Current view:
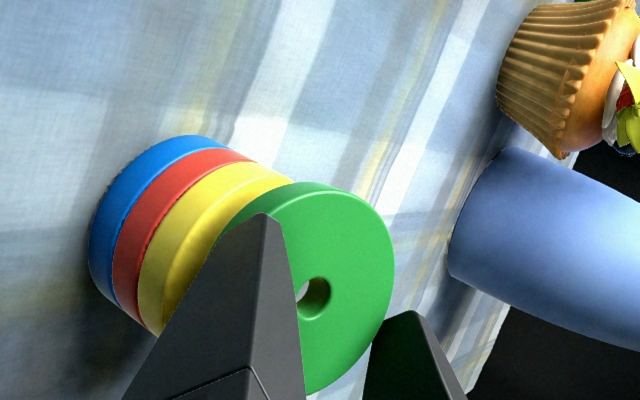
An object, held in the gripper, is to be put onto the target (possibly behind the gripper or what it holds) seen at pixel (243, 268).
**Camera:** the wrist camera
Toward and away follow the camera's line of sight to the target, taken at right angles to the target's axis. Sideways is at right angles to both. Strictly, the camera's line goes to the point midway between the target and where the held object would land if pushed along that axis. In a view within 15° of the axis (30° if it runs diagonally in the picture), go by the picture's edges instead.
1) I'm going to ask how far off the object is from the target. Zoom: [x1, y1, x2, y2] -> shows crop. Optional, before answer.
[120, 60, 460, 400]
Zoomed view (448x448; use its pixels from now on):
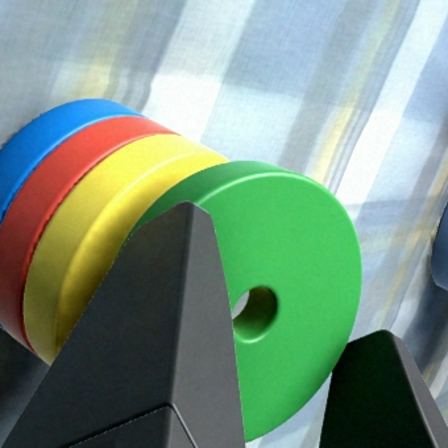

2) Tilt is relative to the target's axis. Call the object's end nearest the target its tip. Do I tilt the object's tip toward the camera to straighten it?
Yes.

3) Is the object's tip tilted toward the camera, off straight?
No.

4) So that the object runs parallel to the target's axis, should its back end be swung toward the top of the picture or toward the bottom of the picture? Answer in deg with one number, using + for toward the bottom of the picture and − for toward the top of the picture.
0

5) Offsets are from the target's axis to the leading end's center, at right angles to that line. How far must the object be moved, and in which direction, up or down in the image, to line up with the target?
3 mm down

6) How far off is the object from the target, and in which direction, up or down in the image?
3 mm up
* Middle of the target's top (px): (162, 275)
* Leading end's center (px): (225, 296)
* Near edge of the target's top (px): (91, 231)
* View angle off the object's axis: 41°
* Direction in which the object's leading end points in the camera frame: [-0.59, -0.24, 0.77]
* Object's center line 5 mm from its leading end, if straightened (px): (250, 311)
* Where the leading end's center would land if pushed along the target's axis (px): (168, 260)
